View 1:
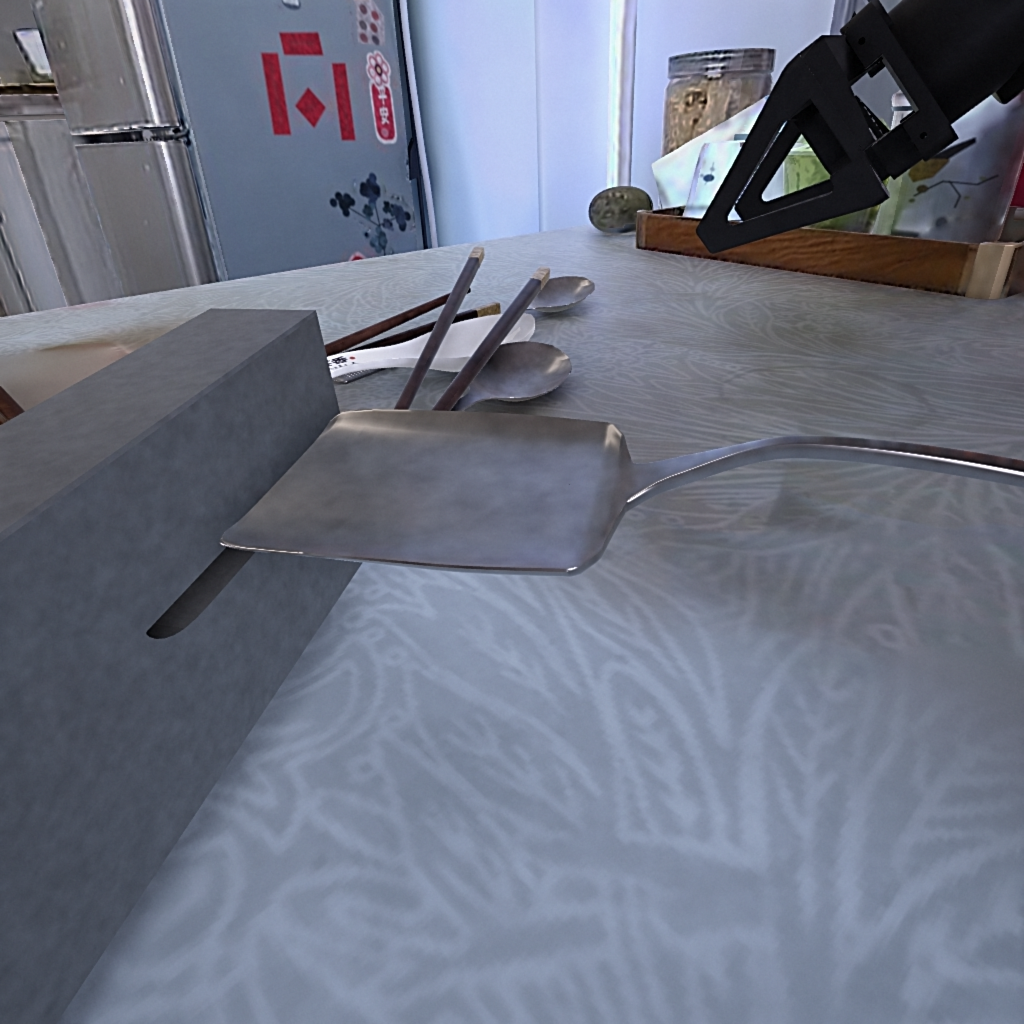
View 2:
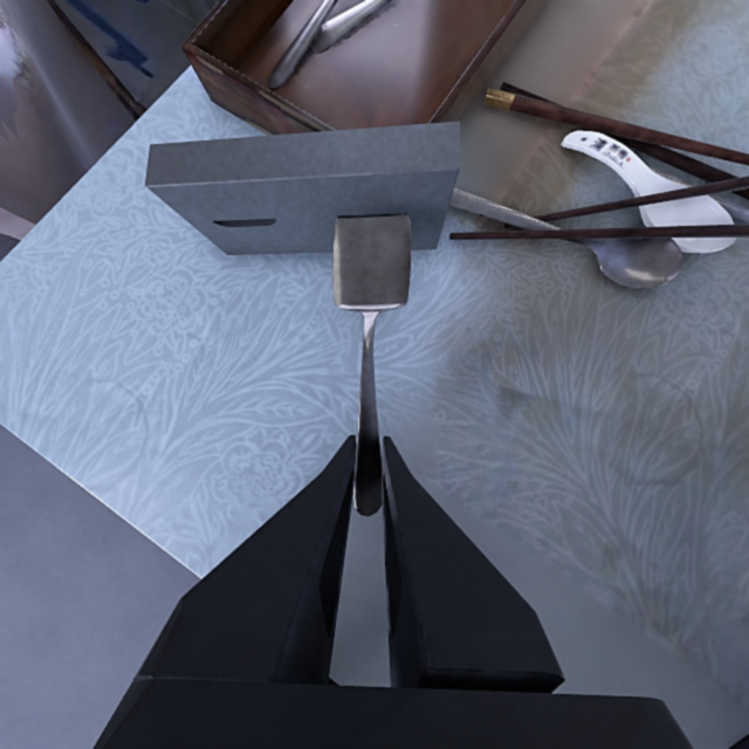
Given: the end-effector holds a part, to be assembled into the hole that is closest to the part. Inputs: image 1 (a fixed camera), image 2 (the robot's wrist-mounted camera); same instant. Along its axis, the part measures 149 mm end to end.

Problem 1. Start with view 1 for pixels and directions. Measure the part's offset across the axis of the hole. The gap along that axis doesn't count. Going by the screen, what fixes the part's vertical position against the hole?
Bring it lower
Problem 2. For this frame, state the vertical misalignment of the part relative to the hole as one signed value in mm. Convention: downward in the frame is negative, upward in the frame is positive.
+14 mm
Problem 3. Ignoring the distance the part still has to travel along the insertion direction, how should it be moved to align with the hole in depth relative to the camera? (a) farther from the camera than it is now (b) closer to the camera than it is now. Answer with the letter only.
a
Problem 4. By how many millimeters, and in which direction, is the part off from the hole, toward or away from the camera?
9 mm toward the camera
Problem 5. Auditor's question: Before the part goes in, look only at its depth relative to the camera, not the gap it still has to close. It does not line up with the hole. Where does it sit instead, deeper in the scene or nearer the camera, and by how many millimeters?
Nearer the camera, 9 mm
